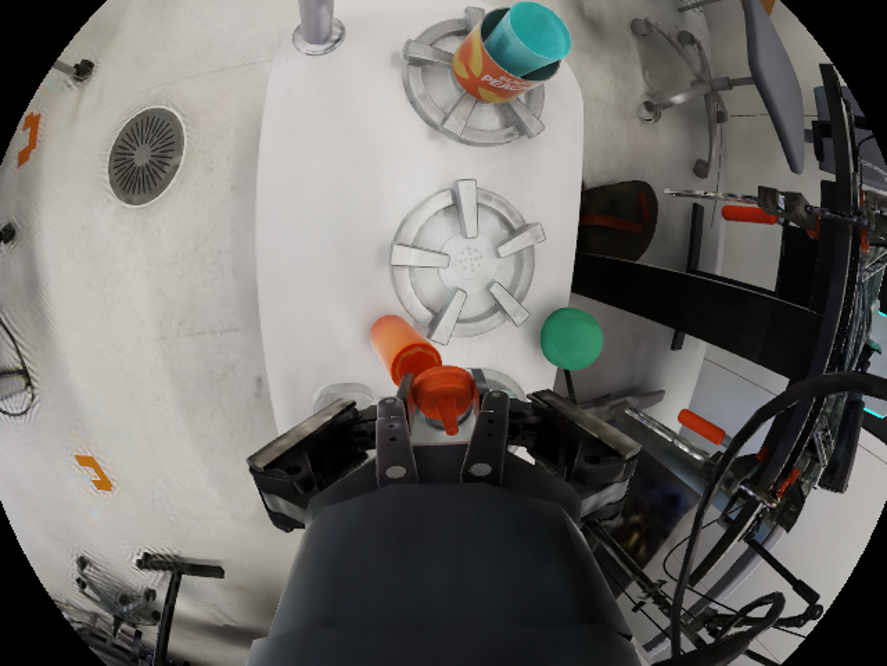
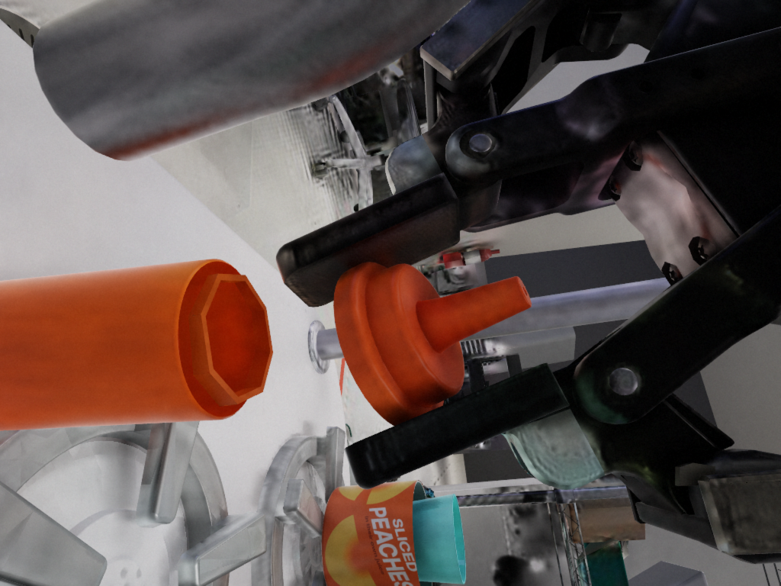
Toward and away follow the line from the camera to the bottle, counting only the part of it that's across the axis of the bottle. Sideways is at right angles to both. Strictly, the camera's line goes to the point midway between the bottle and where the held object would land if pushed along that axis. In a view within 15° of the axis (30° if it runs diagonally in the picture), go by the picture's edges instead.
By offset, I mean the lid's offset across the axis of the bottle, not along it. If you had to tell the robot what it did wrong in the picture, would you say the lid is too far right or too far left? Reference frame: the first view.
I'd say it's too far right.
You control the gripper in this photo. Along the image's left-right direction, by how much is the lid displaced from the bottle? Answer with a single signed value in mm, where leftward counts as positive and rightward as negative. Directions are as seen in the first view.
-7 mm
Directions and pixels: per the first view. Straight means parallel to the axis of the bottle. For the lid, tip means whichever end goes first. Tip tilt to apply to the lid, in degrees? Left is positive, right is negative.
+18°
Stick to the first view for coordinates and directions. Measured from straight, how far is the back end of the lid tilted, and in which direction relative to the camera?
10°, away from the camera
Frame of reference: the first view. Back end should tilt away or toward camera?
toward
